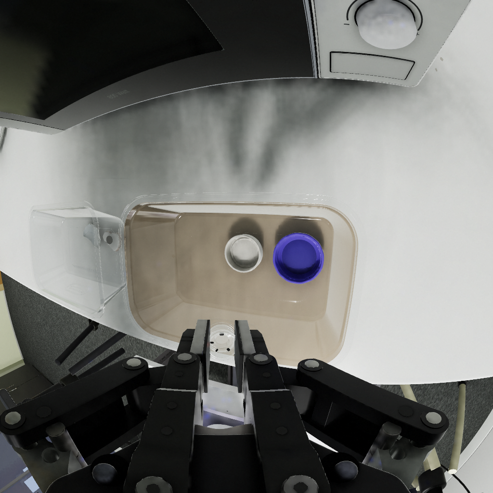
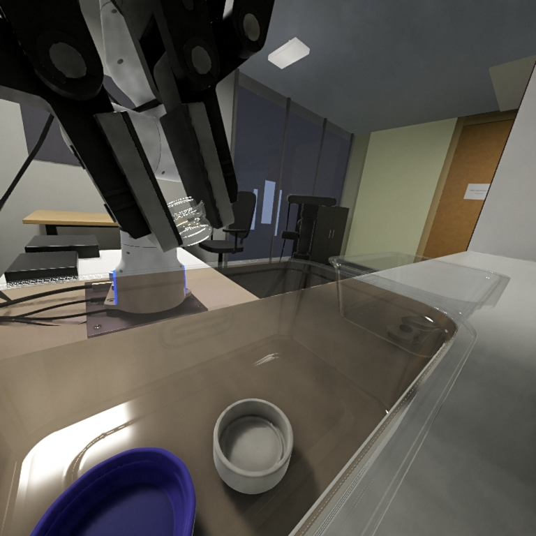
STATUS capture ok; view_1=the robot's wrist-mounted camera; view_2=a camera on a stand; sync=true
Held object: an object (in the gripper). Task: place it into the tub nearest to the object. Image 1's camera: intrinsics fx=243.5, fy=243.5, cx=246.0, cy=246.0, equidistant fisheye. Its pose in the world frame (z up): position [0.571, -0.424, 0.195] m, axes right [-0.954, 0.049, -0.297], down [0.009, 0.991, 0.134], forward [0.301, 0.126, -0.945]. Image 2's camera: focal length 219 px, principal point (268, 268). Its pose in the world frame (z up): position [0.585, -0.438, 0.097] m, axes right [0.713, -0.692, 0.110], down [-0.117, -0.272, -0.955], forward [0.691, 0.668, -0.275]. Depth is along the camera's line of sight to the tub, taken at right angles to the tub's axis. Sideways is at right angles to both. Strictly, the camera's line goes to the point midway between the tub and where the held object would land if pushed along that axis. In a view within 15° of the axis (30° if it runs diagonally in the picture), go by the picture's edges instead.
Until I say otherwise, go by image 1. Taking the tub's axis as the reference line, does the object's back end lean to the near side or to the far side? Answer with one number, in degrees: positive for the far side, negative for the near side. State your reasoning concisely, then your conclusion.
Leading end at (221, 336)
10 mm back along its center line: (222, 344)
If it were straight, that would be at (214, 344)
The difference has a component of 5.0 px to the near side
At about 1.46 px/mm, that's 5.0 / 1.46 = 3.4 mm
Its back end leans asin(3.4 / 10) = 20° that way, so its leading end points to the far side
Answer: -20
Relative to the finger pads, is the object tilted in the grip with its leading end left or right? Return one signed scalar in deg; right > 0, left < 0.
-3
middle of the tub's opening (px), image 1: (218, 284)
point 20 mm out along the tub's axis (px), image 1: (204, 294)
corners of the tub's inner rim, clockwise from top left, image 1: (123, 203), (361, 206), (337, 372), (132, 328)
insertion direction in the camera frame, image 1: [0.30, -0.13, 0.95]
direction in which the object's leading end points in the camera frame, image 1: [-0.16, -0.09, 0.98]
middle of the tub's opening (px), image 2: (245, 307)
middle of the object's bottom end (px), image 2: (193, 235)
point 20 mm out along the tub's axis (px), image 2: (250, 254)
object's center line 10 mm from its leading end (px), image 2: (181, 211)
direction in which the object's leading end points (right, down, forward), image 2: [0.20, 0.79, 0.57]
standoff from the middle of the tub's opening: 22.4 mm
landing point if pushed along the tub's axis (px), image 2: (192, 289)
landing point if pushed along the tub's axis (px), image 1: (234, 320)
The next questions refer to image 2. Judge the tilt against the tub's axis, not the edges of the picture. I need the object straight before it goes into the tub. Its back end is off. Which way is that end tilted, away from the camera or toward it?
Toward the camera.
